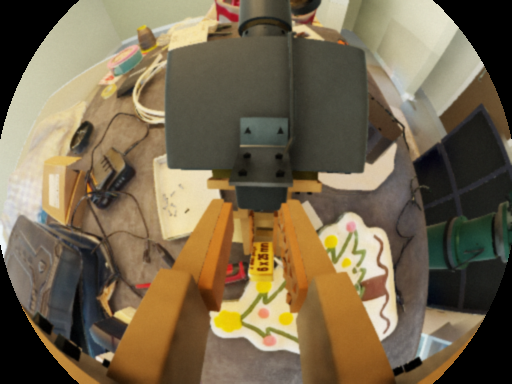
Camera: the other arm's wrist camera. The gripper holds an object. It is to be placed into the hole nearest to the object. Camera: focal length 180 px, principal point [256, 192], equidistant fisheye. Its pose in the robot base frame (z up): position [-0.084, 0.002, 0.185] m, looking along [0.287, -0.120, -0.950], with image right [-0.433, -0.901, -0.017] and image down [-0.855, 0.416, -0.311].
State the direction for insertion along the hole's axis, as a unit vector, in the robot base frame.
[0.47, -0.30, -0.83]
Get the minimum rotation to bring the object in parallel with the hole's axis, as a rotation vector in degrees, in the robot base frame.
[1, 1, 0]
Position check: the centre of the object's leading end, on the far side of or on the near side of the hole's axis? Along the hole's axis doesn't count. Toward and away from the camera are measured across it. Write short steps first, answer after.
Leading end at [263, 244], hole at [266, 231]
Gap along the axis ≈ 3.1 mm
Pushed straight in, it lands at [263, 242]
Its miss has a component of 11.1 px to the far side
Scale that way ≈ 0.99 px/mm
Offset = 11.1 / 0.99 = 11.2 mm
Final answer: Far side
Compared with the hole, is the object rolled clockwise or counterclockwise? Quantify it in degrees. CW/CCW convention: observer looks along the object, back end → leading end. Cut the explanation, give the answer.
Counterclockwise, 5°
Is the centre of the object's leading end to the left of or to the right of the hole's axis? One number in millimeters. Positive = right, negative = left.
-2.0
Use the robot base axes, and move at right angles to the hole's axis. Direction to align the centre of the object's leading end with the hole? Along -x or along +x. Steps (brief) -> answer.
Move right ≈ 2.0 mm, along [-0.49, -0.87, 0.03]
Move to the far side ≈ -11.3 mm, along [-0.73, 0.40, -0.56]
x: 2.0 × -0.49 + -11.3 × -0.73 = 7.3 mm
Final answer: +x
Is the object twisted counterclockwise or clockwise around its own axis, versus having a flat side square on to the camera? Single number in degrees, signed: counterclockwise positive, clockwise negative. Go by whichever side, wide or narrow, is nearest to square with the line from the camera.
7
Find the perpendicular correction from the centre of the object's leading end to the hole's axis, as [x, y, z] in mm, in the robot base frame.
[7.2, -6.3, 6.4]
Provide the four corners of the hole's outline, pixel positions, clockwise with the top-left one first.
[255, 226], [278, 227], [277, 236], [255, 235]
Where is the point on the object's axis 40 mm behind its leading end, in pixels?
[260, 276]
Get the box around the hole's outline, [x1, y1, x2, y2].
[255, 226, 278, 236]
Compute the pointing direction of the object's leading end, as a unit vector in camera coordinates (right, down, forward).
[0.09, -0.29, 0.95]
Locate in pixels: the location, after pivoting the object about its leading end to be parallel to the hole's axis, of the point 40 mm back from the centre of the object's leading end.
[261, 275]
